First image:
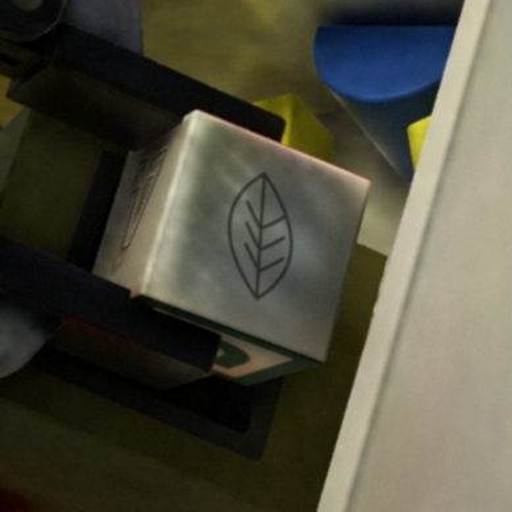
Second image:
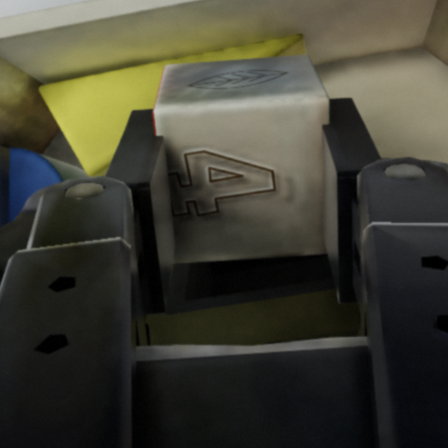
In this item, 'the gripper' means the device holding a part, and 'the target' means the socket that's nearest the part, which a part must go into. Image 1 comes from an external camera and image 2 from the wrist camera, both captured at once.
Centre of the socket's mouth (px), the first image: (180, 304)
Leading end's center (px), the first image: (187, 268)
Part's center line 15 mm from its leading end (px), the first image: (224, 252)
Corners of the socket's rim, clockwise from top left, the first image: (116, 175), (296, 257), (246, 435), (57, 355)
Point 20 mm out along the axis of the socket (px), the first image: (232, 265)
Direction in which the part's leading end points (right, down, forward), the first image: [-0.46, 0.19, 0.87]
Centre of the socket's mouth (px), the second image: (268, 242)
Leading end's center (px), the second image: (246, 223)
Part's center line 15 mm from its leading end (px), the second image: (242, 153)
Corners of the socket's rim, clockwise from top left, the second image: (197, 217), (339, 192), (356, 274), (183, 302)
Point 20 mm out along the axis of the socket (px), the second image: (247, 154)
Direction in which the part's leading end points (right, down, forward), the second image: [0.07, 0.93, 0.37]
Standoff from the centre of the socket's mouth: 6.6 mm
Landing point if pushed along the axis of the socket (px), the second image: (253, 251)
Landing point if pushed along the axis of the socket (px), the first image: (171, 281)

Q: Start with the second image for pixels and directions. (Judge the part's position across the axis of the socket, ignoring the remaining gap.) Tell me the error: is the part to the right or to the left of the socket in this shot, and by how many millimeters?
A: To the left, 3.3 millimeters

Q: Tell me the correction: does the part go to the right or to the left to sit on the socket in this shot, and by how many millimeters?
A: To the right, 3.3 millimeters

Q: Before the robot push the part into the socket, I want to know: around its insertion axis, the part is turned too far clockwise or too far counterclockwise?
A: Too far counterclockwise

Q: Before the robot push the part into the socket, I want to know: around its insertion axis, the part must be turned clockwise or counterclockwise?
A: Clockwise

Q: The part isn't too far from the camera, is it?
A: No, it isn't.

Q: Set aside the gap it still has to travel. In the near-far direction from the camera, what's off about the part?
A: It's too near the camera.

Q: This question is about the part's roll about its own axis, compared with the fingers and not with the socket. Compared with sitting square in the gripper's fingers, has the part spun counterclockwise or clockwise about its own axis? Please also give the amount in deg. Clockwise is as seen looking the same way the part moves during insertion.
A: 1° counterclockwise

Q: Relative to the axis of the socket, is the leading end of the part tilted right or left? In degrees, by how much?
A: 9° left
